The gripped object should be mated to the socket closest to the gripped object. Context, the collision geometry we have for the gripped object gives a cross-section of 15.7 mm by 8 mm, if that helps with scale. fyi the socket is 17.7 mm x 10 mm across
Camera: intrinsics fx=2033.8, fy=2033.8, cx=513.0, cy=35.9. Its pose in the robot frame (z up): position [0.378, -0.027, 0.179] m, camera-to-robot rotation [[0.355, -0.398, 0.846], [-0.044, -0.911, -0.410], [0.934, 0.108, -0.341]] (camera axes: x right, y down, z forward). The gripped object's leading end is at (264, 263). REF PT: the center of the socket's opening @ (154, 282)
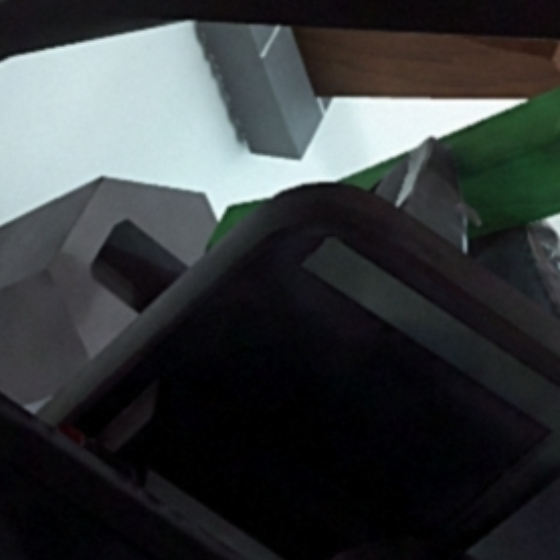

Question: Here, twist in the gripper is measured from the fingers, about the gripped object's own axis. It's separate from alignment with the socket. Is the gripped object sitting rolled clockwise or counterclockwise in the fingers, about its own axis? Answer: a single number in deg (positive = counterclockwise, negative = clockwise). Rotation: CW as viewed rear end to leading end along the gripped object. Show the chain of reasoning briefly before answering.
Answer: Across its leading end, its midline runs from (212, 228) to (314, 298)
Square in the fingers, that would run from (213, 227) to (314, 299)
So it's rolled about 1° counterclockwise
=> 1

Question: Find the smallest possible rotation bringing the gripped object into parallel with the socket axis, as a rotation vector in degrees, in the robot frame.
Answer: [1, 4, -2]

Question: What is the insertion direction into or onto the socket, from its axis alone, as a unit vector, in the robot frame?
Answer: [0.26, -0.53, -0.81]

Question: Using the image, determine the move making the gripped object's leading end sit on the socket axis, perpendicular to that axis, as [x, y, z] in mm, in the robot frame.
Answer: [5.6, 1.8, 0.6]

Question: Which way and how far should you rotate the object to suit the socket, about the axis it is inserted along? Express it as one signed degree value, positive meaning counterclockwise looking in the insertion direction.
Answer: -3°

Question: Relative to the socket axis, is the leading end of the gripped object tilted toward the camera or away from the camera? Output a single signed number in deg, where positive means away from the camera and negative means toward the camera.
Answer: 5

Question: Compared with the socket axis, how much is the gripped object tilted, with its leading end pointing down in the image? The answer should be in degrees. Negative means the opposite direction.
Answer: 0

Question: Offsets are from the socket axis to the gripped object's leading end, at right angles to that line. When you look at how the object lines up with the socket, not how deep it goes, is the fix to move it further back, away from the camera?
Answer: Yes

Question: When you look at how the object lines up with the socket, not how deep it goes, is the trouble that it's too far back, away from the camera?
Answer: No

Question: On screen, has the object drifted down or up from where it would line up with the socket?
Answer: Down

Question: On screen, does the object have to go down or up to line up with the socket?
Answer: Up

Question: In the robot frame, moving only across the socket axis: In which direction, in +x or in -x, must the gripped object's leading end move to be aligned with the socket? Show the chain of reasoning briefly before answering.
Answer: Move down in the image ≈ -2.9 mm, along [-0.29, -0.84, 0.46]
Move away from the camera ≈ 5.1 mm, along [0.92, -0.11, 0.37]
x: -2.9 × -0.29 + 5.1 × 0.92 = 5.5 mm
=> +x

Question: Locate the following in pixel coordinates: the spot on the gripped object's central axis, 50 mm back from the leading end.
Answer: (502, 173)

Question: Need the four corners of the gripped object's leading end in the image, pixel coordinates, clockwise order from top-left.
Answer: (227, 200), (328, 270), (301, 326), (198, 255)

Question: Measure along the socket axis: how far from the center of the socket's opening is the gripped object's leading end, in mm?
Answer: 31.9 mm

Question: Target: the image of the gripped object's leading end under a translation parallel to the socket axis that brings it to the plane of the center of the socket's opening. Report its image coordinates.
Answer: (130, 315)
